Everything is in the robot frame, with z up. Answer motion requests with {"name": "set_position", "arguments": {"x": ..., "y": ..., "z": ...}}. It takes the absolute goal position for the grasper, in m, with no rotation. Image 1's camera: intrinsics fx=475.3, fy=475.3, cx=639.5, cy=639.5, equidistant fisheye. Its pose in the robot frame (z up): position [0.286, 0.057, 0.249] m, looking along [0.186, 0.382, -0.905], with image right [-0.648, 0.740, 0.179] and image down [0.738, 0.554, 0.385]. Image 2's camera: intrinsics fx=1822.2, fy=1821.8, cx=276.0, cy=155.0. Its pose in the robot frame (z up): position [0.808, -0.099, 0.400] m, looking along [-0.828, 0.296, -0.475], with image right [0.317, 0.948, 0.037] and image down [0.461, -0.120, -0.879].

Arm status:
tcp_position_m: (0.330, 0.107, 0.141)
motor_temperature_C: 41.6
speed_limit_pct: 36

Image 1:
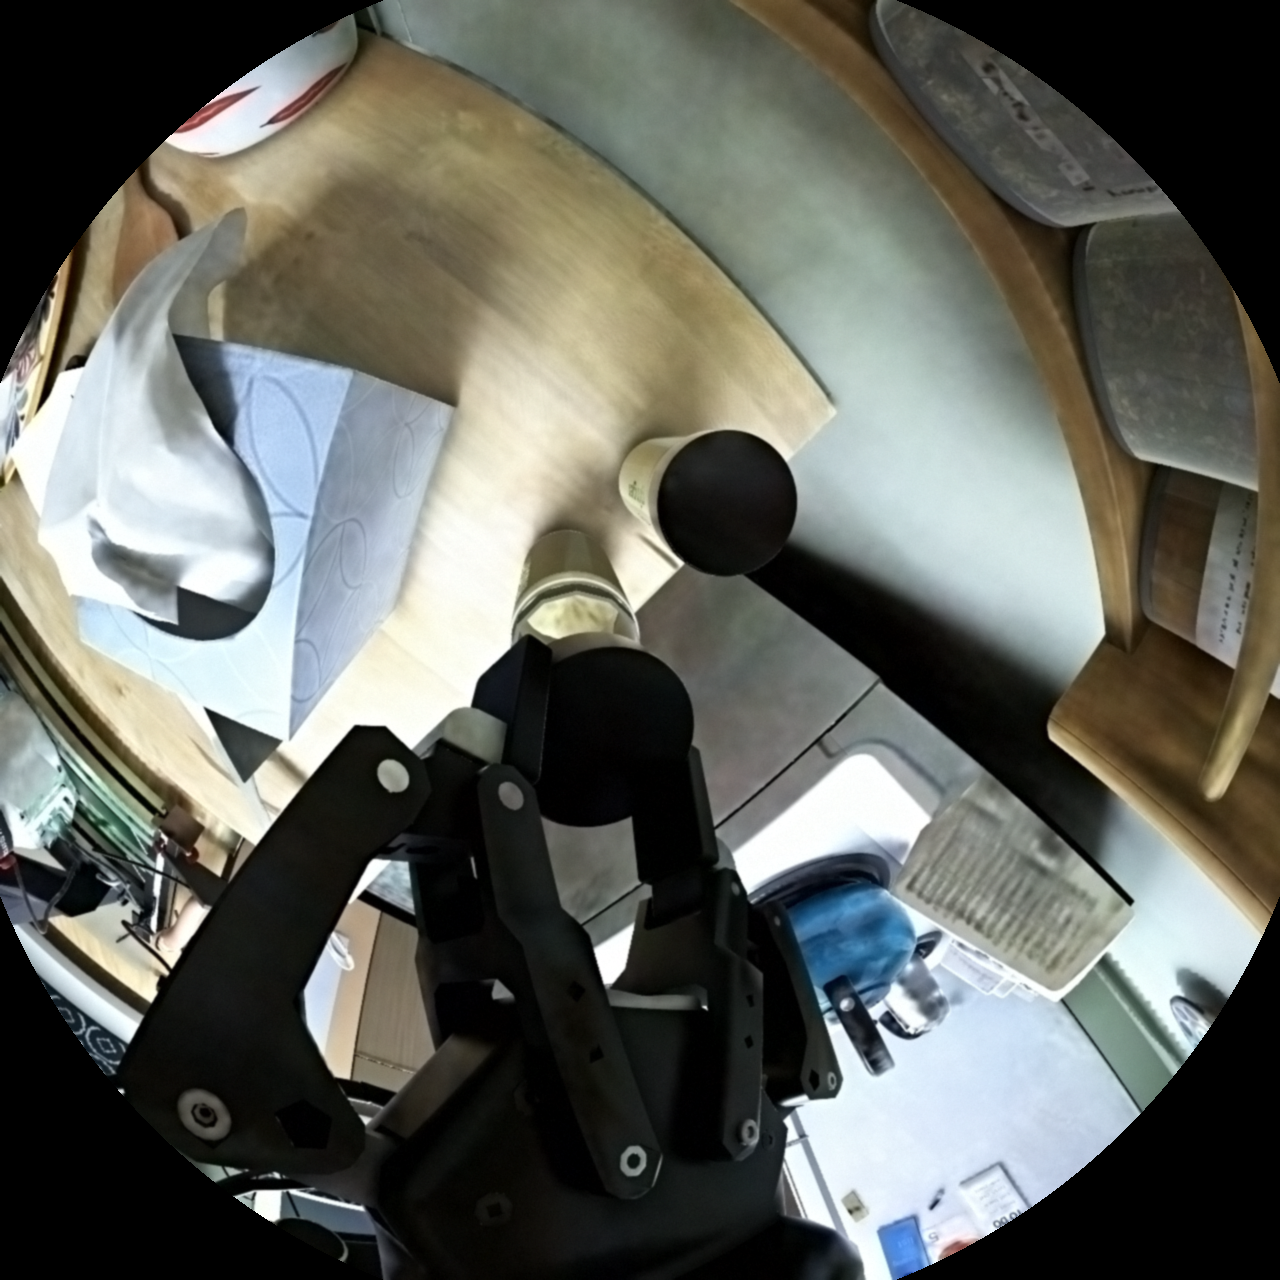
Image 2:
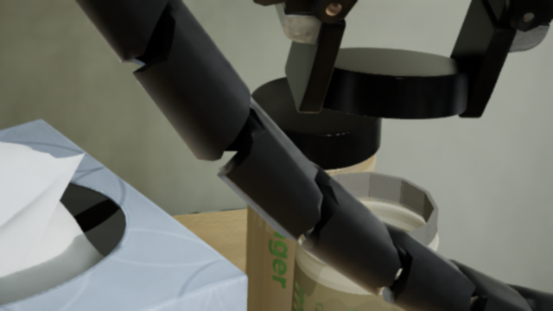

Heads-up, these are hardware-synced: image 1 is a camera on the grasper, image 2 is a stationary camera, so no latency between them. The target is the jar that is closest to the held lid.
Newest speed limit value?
36%
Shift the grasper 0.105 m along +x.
{"name": "set_position", "arguments": {"x": 0.435, "y": 0.107, "z": 0.141}}
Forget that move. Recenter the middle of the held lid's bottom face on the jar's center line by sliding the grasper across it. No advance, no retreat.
{"name": "set_position", "arguments": {"x": 0.328, "y": 0.105, "z": 0.141}}
